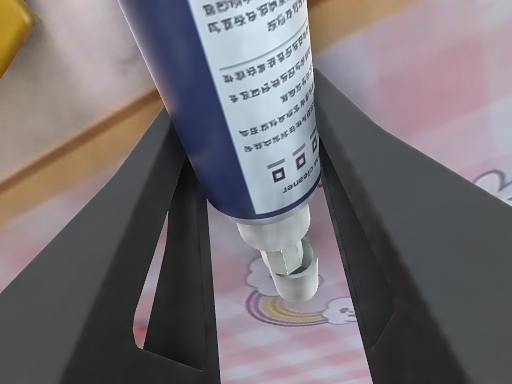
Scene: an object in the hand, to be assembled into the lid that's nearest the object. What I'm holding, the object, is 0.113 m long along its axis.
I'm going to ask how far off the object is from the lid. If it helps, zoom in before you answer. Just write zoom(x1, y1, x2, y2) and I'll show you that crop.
zoom(190, 160, 370, 340)
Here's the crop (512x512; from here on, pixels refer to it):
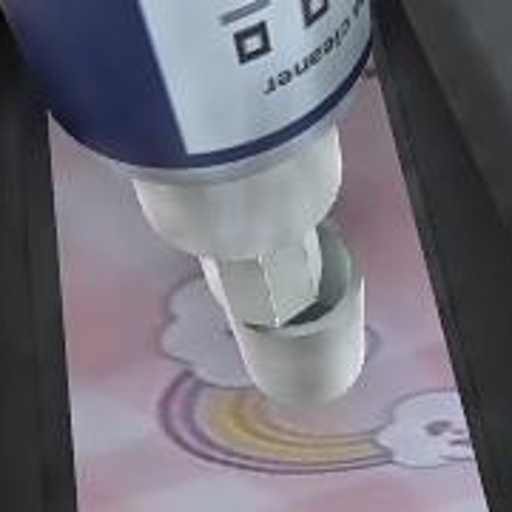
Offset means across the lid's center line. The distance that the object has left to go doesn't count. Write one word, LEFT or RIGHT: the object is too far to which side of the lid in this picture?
LEFT
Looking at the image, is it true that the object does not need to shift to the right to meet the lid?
No
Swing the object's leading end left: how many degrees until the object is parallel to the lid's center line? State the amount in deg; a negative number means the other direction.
1.2
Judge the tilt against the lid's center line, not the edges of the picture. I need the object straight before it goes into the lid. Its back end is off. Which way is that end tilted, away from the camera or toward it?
Away from the camera.
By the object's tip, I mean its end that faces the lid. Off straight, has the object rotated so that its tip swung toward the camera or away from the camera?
Toward the camera
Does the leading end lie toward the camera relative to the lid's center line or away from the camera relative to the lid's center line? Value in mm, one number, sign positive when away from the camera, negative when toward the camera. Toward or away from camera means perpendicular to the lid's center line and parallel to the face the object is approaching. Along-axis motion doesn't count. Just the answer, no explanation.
-2
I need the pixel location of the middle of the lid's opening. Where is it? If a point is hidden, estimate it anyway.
[288, 270]
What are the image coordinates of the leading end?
[266, 277]
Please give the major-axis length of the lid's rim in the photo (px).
123
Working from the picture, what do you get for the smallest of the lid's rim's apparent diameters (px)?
106
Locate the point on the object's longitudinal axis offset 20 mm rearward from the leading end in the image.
[240, 179]
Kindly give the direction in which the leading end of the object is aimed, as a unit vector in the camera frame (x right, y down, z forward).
[0.19, 0.65, 0.73]
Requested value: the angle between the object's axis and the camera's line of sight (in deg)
32.5
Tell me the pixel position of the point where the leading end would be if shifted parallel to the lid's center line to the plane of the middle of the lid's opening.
[269, 288]
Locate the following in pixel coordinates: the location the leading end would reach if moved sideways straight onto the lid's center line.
[286, 258]
